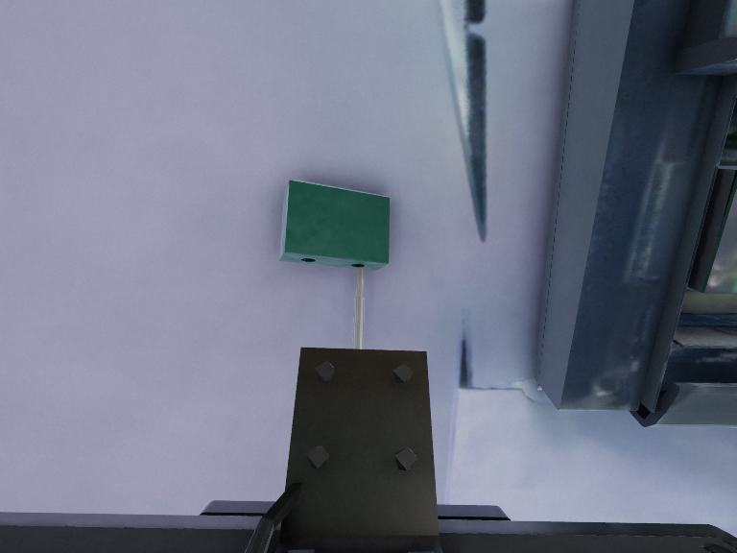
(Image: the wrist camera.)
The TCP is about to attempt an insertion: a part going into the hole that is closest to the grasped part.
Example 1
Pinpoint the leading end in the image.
[360, 268]
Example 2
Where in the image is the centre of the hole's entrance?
[357, 265]
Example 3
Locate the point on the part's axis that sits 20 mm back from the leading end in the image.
[359, 307]
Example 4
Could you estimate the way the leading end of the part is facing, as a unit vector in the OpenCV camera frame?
[0.02, -0.91, 0.42]
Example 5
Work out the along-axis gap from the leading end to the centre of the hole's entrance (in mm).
1.0
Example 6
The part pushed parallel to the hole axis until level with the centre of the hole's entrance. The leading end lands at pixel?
[360, 266]
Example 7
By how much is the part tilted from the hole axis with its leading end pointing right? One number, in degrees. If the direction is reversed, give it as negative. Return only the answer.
0
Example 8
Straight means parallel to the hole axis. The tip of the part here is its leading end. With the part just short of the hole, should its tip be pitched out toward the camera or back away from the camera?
Out toward the camera
